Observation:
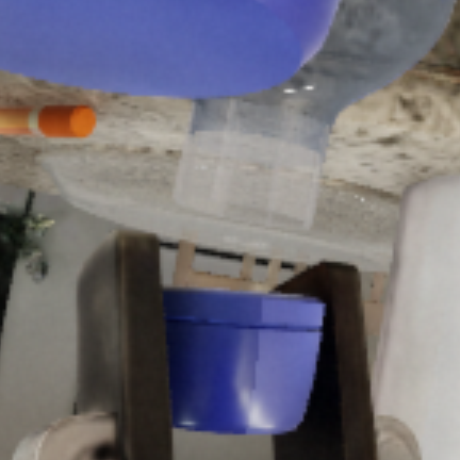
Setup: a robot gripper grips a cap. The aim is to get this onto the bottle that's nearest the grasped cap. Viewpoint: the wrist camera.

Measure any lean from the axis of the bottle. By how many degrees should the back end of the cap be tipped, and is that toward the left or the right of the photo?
7°, toward the left.
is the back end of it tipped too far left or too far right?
right
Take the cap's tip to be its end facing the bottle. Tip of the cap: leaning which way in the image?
Left
